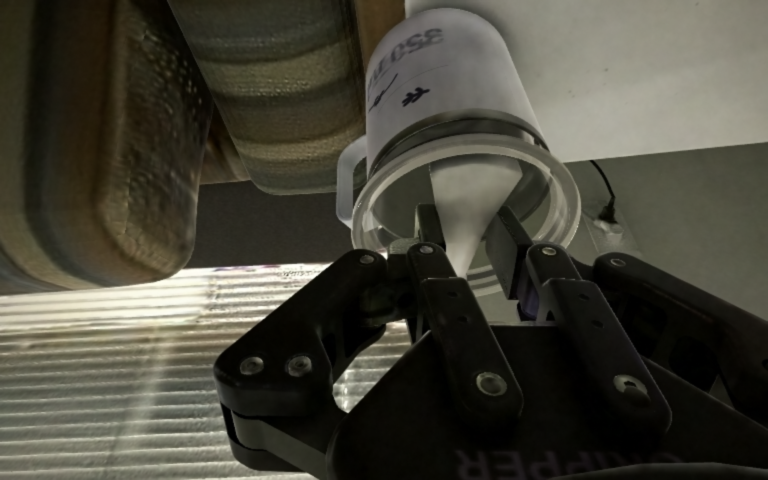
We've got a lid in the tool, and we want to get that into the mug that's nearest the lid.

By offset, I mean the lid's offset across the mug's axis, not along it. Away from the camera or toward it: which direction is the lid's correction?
Away from the camera.

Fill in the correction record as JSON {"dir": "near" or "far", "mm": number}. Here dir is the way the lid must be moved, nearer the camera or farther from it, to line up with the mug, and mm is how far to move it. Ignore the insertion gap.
{"dir": "far", "mm": 13.8}

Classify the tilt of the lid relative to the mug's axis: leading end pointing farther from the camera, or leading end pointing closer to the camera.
Farther

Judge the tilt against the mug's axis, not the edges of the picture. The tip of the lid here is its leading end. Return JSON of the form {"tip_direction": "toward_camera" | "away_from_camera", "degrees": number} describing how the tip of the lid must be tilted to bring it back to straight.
{"tip_direction": "toward_camera", "degrees": 5}
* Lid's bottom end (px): [459, 217]
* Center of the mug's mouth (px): [458, 193]
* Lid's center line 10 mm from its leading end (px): [462, 234]
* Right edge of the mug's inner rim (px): [551, 175]
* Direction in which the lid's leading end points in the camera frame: [0.00, -0.75, 0.67]
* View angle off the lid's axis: 46°
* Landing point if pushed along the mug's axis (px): [451, 174]
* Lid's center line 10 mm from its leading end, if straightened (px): [462, 236]
